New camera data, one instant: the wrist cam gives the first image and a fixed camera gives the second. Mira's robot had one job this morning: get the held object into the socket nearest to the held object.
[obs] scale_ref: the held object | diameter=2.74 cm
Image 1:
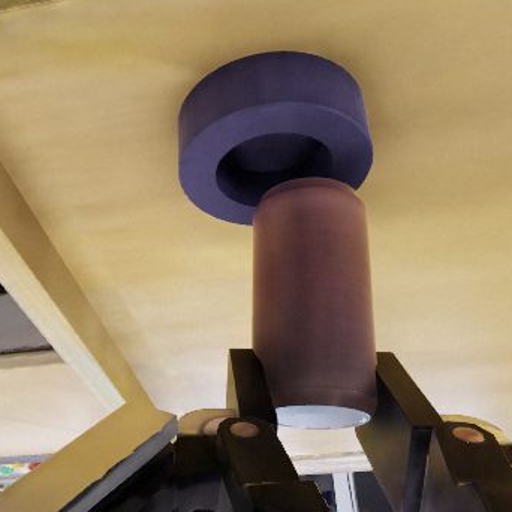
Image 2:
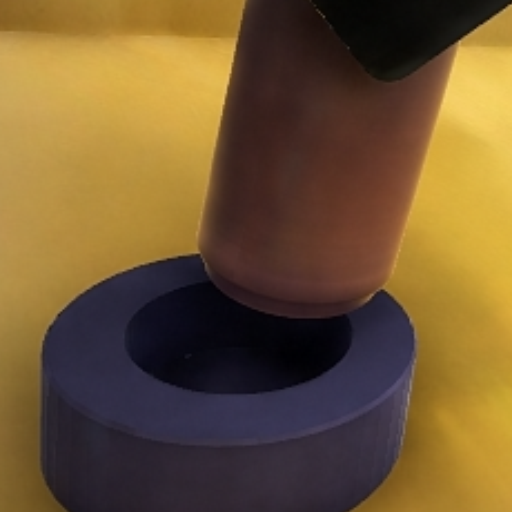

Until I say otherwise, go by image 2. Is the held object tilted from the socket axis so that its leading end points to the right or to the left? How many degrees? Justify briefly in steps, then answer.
Leading end at (293, 271)
30 mm back along its center line: (340, 85)
If it were straight, that would be at (314, 77)
The difference has a component of 26.3 px to the right
At about 7.76 px/mm, that's 26.3 / 7.76 = 3.4 mm
Its rear end leans asin(3.4 / 30) = 7° that way, so its leading end points to the left
Answer: Left, 7°
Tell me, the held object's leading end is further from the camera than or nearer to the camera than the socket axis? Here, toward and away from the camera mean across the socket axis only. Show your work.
Image 2: leading end at (293, 271), socket at (243, 331)
Image 1: leading end at (308, 202), socket at (274, 172)
Let g be the gap along the axis, d the offset away from image 2's camera, and s the offset to the right in image 2
s ≈ 5.8 mm
In image 2 it looks 8.6 mm out along the axis: 0.84 g + 0.54 d - 0.01 s = 8.6
In image 1 it looks 7.6 mm across the axis (right is positive): 0.96 d - 0.29 s = 7.6
Solving: g = 4.1 mm, d = 9.7 mm
Answer: Further
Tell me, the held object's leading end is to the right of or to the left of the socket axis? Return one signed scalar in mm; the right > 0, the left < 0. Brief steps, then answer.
Leading end at (293, 271), socket at (243, 331)
Gap along the axis ≈ 4.2 mm
Pushed straight in, it lands at (291, 295)
Its miss has a component of 43.8 px to the right
Scale that way ≈ 7.56 px/mm
Offset = 43.8 / 7.56 = 5.8 mm
Answer: 5.8
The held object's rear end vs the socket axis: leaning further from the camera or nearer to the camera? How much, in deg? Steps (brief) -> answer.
Leading end at (293, 271)
30 mm back along its center line: (340, 85)
If it were straight, that would be at (314, 77)
The difference has a component of 3.6 px nearer to the camera
At about 2.34 px/mm, that's 3.6 / 2.34 = 1.5 mm
Its rear end leans asin(1.5 / 30) = 3° that way, so its leading end points further from the camera
Answer: Nearer, 3°
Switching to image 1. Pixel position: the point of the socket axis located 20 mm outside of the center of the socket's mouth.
(281, 242)
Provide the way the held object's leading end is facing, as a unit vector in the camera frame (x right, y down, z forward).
[0.06, -0.92, 0.38]
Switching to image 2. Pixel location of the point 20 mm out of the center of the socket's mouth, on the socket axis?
(255, 198)
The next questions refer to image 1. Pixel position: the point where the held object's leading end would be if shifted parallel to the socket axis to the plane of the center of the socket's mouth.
(306, 189)
